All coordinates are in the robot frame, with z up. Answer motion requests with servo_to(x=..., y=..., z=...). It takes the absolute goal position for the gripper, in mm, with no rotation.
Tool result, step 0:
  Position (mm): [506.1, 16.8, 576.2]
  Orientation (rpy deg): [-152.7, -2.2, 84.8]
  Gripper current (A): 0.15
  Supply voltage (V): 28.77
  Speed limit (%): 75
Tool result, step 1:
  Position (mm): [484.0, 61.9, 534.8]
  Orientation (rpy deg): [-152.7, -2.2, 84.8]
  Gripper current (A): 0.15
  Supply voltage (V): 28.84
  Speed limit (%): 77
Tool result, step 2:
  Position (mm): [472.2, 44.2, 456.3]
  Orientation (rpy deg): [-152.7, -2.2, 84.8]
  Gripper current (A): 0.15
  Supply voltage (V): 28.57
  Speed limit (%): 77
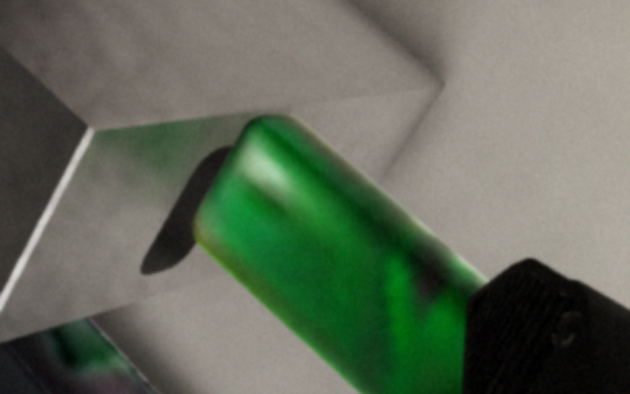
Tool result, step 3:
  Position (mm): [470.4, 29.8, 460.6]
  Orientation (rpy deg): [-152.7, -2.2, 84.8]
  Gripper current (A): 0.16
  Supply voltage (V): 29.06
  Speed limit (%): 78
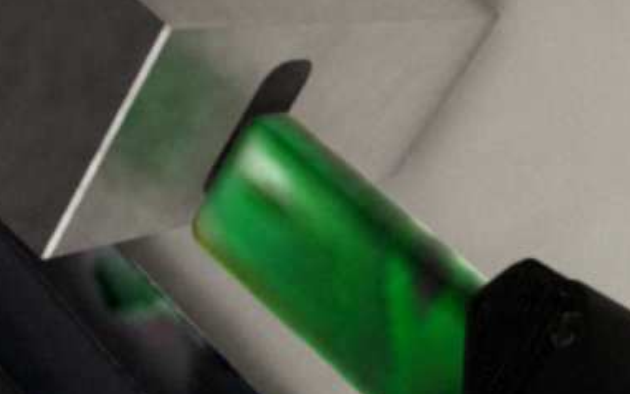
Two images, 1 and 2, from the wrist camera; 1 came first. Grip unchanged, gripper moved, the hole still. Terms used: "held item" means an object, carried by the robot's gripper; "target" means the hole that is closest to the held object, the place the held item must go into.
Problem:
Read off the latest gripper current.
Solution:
0.16 A
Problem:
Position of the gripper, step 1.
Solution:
[484.0, 61.9, 534.8]
